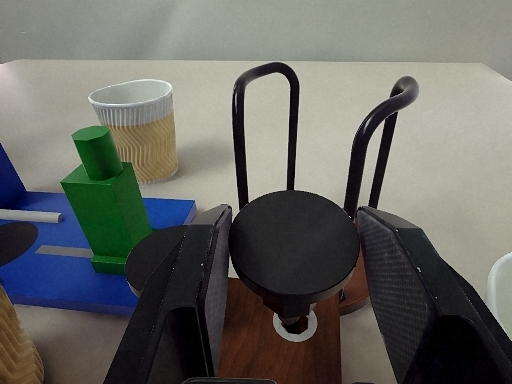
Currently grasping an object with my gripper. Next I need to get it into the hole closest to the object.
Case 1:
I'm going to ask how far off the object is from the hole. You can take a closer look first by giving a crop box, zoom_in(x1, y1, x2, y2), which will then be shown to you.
zoom_in(200, 240, 330, 370)
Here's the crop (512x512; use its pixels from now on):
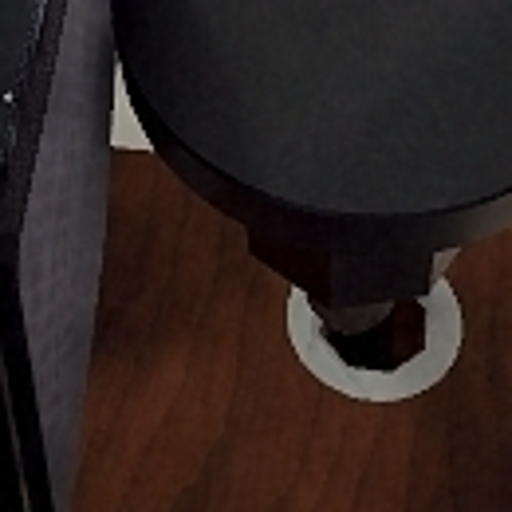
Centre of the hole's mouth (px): (374, 317)
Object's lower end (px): (349, 301)
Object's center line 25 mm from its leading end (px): (354, 189)
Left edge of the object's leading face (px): (311, 297)
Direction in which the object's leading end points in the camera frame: [0.05, 0.71, 0.70]
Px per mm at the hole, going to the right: 8.8
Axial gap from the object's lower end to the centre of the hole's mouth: 6.9 mm
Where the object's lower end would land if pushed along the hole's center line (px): (347, 337)
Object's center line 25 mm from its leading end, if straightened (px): (354, 151)
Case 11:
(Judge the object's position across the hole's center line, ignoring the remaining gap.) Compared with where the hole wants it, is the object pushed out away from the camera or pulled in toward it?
Pulled in
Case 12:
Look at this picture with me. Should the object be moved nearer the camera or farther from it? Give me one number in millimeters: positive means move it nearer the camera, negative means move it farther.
-2.8 mm
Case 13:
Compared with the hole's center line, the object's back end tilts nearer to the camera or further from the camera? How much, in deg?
10° nearer
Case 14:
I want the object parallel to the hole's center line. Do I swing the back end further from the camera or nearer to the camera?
Further
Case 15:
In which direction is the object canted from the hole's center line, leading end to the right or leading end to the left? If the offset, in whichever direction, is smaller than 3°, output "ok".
ok
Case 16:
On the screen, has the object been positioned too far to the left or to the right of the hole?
It has been positioned too far to the left.
